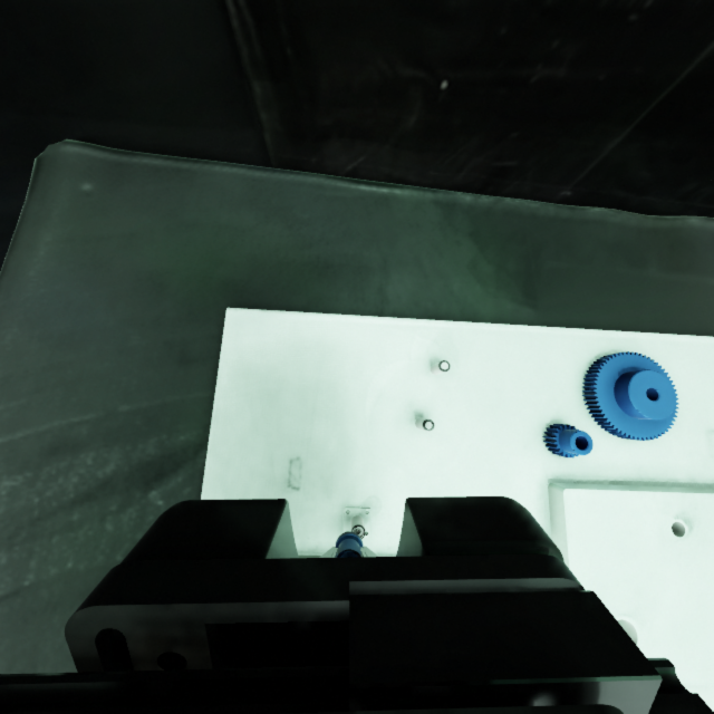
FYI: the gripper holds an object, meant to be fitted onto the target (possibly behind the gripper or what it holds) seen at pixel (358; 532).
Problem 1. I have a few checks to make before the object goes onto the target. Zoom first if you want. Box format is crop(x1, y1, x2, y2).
crop(290, 460, 410, 580)
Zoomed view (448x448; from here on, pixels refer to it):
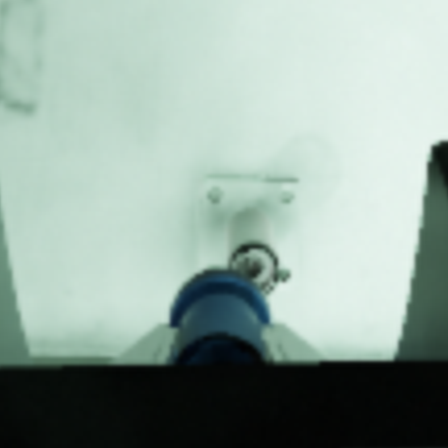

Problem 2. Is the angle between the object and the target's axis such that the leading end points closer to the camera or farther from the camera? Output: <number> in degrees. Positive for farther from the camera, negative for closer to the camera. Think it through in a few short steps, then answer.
If it were straight, the object would be seen about 24° from end-on
It's seen about 30° from end-on
Its rear end leans 30 - 24 = 6° farther from the camera, so its leading end points closer to the camera
Answer: -6

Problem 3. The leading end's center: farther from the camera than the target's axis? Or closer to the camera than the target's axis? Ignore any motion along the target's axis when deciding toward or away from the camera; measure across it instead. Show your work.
Leading end at x=220, y=319, target at x=254, y=272
Gap along the axis ≈ 21.4 mm
Pushed straight on, it lands at x=217, y=253
Its miss has a component of 23.9 px closer to the camera
Scale that way ≈ 6.83 px/mm
Offset = 23.9 / 6.83 = 3.5 mm
Answer: Closer

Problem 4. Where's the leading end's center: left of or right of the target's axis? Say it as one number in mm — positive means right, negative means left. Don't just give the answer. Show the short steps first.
Leading end at x=220, y=319, target at x=254, y=272
Gap along the axis ≈ 21.4 mm
Pushed straight on, it lands at x=217, y=253
Its miss has a component of 35.1 px left
Scale that way ≈ 6.28 px/mm
Offset = 35.1 / 6.28 = 5.6 mm
Answer: -5.6
